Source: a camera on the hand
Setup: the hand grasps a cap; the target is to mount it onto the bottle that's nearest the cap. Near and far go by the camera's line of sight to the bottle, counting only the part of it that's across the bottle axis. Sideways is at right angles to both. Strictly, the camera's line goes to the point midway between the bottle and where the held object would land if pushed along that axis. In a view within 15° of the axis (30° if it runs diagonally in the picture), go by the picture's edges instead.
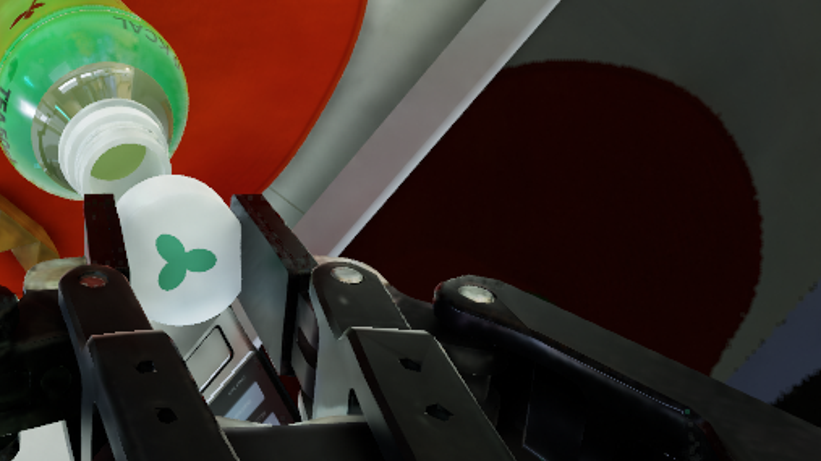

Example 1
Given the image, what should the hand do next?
Tilt the cap's tail end 13° further from the camera, pivoting on its leading end. Move the cap 3 mm to the left and 3 mm nearer to the camera. Then push it straight on.
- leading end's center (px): (169, 235)
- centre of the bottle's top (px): (127, 179)
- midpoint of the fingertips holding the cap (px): (173, 235)
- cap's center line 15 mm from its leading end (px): (180, 259)
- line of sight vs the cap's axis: 21°
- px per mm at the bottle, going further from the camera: 3.2
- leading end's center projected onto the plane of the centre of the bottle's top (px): (141, 183)
